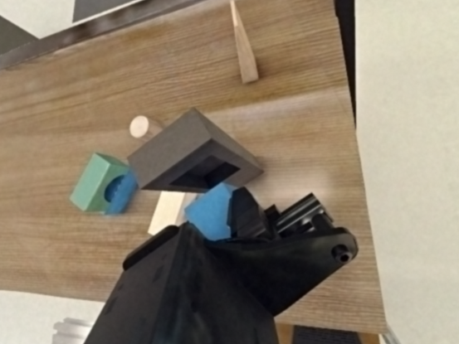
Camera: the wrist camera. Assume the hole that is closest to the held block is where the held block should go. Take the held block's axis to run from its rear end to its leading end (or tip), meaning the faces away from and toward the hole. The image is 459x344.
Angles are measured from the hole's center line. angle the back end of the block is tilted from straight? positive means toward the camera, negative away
+4.9°

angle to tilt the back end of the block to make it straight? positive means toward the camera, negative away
-4.9°

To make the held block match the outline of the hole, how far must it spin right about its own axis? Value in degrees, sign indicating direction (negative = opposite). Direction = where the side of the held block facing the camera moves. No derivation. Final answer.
+0.1

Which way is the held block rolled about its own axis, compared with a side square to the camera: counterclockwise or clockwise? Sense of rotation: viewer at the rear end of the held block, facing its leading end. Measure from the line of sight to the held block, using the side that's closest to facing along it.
Counterclockwise

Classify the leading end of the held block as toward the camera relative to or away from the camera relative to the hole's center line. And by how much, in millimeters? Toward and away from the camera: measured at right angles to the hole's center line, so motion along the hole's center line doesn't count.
Unclear from this view: probably between 4.0 mm toward and 7.0 mm away. A closer look or another angle would help.

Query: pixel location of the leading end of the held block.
[222, 199]

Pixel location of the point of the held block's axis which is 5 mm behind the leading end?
[226, 205]

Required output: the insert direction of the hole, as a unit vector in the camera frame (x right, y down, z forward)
[-0.49, -0.81, 0.32]

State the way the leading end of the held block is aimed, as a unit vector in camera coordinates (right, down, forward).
[-0.48, -0.78, 0.40]

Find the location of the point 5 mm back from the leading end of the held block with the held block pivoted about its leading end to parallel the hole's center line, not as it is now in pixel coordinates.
[226, 205]

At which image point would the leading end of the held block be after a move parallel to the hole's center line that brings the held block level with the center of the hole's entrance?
[209, 175]
